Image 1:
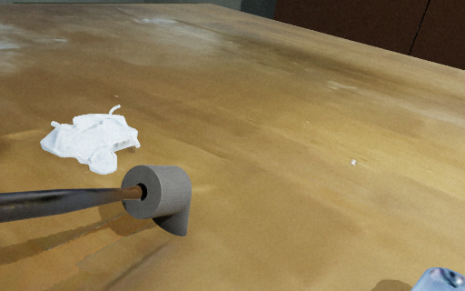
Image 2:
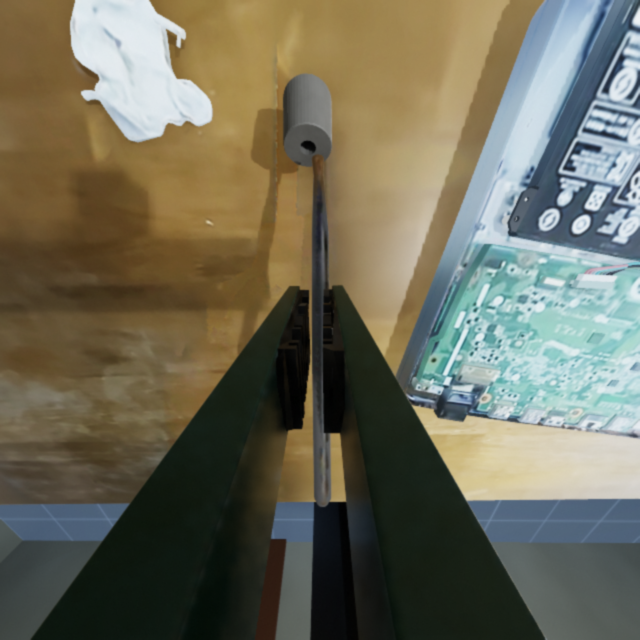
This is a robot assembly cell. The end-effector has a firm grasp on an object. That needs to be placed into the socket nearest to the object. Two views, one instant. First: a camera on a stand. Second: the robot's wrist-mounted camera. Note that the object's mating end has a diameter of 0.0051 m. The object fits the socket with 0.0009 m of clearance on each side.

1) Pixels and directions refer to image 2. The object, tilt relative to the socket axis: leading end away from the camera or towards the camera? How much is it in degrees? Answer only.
1.3 deg towards
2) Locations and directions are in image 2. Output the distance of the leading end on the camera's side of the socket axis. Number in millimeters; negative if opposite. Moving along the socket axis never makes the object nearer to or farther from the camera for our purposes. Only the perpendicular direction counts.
2.5
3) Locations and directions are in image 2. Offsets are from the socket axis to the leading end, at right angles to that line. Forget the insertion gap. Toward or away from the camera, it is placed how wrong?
Too much toward the camera
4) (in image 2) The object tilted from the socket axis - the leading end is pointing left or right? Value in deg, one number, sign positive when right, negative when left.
-0.1
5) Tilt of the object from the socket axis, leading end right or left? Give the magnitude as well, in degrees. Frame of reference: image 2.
0.1 deg left
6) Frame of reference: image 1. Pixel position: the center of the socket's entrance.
(140, 192)
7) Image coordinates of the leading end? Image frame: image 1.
(136, 192)
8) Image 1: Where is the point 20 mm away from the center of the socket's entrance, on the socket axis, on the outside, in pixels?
(98, 195)
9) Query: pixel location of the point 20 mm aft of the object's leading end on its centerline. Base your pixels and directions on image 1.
(91, 197)
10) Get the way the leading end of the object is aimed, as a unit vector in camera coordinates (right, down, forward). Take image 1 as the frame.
[0.47, 0.04, 0.88]
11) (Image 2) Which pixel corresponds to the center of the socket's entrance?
(307, 148)
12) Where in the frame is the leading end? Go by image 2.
(317, 159)
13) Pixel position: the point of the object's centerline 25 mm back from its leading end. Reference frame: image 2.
(318, 219)
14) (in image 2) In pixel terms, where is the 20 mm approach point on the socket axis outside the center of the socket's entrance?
(308, 193)
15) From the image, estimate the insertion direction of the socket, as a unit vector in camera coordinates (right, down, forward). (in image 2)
[-0.01, -1.00, 0.03]
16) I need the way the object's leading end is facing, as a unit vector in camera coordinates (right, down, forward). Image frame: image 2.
[-0.01, -1.00, 0.01]
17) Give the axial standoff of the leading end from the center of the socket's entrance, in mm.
7.1
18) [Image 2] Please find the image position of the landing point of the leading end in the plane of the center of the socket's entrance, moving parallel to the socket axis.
(317, 142)
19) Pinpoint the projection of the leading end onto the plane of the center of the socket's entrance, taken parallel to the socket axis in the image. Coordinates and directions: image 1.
(150, 191)
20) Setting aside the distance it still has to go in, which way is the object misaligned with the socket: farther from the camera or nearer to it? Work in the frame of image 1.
Nearer
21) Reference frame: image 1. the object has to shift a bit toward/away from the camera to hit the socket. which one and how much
away, 4.8 mm
